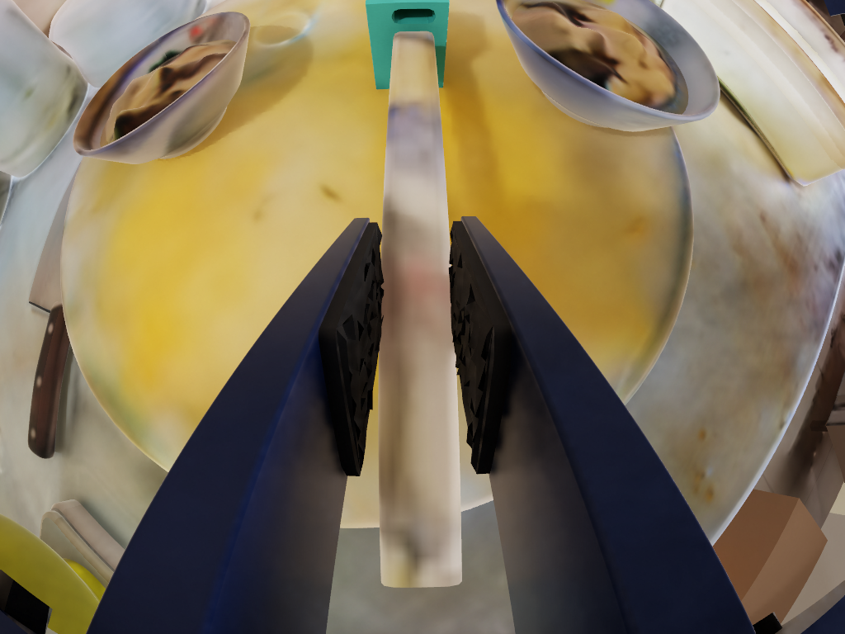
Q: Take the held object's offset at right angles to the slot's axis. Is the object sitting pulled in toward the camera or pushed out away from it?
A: Pushed out away from the camera, 2.8 mm.
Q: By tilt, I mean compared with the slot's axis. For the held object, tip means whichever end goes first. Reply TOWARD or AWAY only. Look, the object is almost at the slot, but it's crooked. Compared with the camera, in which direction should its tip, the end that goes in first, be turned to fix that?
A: TOWARD
